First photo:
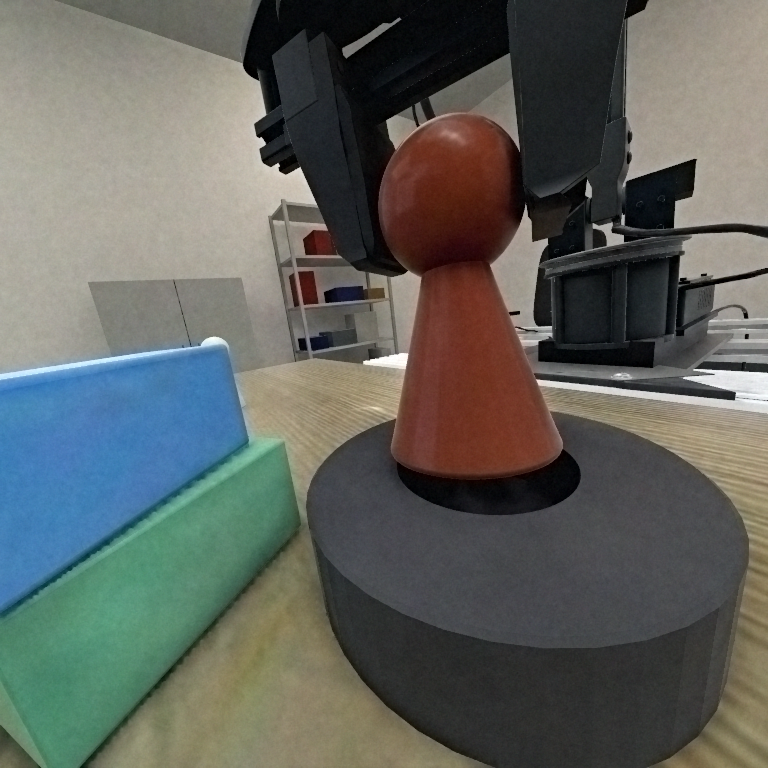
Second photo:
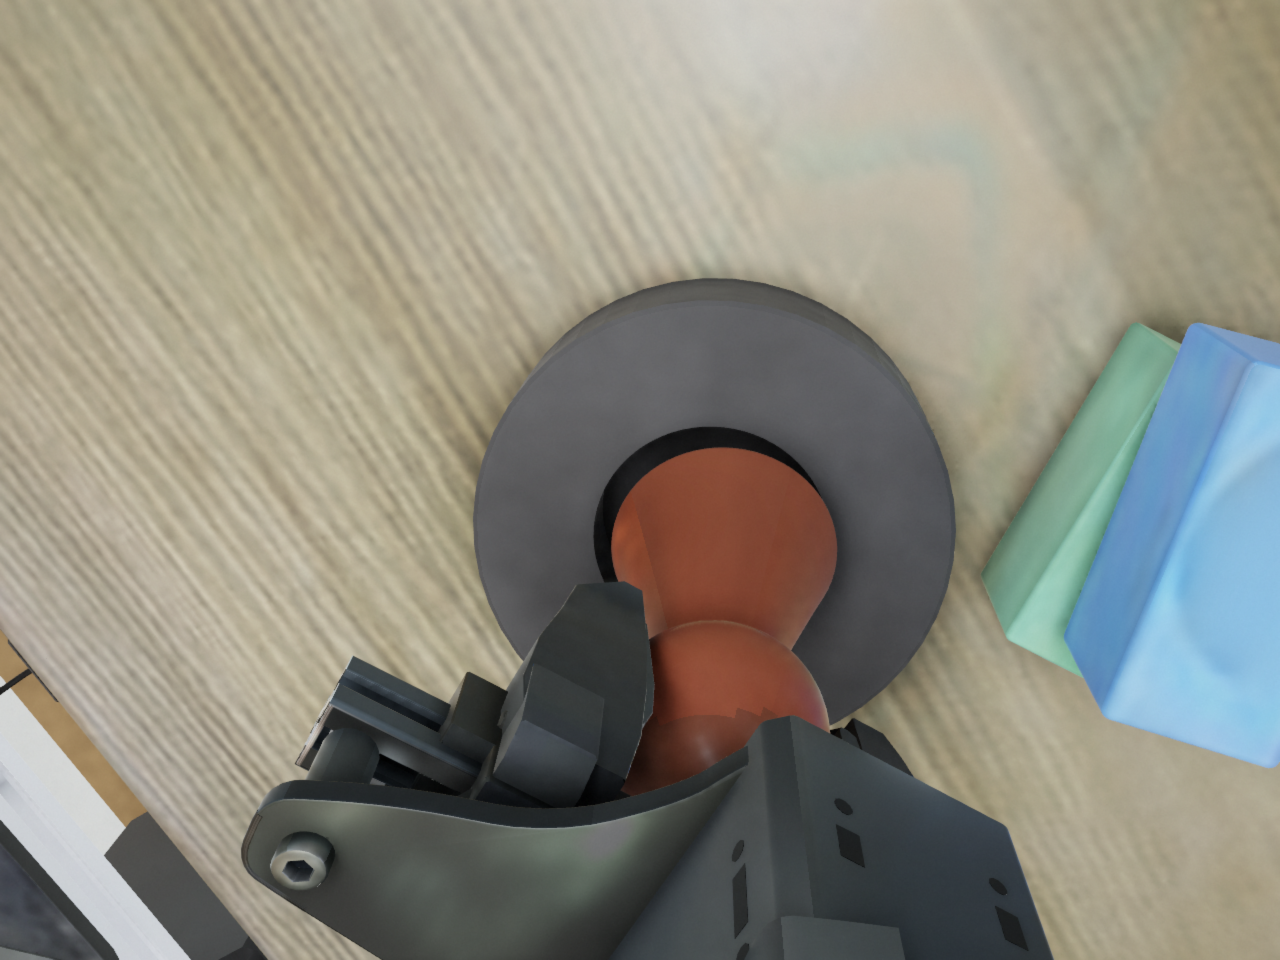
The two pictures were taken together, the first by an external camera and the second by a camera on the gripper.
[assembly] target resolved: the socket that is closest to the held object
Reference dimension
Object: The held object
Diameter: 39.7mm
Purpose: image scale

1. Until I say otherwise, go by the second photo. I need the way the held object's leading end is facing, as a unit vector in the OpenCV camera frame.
[0.08, -0.42, 0.90]
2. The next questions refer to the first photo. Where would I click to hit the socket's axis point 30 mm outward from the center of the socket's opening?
[474, 341]
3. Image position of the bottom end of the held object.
[470, 446]
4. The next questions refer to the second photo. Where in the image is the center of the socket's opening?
[710, 540]
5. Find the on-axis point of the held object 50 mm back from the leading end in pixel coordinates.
[714, 709]
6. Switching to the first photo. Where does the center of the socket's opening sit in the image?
[480, 459]
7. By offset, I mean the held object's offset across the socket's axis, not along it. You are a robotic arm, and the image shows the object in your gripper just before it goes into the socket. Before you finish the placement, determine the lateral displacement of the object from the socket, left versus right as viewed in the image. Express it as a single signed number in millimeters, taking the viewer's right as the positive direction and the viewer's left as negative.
-2 mm
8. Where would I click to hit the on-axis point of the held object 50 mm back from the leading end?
[451, 237]
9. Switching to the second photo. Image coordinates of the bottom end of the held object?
[723, 547]
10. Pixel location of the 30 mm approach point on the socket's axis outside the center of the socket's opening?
[705, 607]
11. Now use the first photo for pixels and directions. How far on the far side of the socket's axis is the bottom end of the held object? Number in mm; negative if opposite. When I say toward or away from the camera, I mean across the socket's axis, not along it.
-1
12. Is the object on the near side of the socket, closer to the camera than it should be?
Yes
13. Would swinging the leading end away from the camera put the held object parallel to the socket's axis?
yes
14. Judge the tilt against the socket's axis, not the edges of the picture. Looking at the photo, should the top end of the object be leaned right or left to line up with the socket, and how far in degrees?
Right, 2°
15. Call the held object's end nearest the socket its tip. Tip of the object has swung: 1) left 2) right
2
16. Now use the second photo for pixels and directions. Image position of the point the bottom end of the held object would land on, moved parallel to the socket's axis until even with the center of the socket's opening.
[724, 538]
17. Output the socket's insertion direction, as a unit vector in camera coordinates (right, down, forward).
[0.08, -0.31, 0.95]
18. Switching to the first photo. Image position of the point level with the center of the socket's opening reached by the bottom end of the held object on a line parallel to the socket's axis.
[471, 461]
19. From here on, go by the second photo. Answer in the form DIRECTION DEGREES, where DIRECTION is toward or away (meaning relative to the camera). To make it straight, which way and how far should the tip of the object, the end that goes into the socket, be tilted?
away 6
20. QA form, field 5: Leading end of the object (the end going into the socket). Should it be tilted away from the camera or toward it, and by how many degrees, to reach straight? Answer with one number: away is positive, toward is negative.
6°
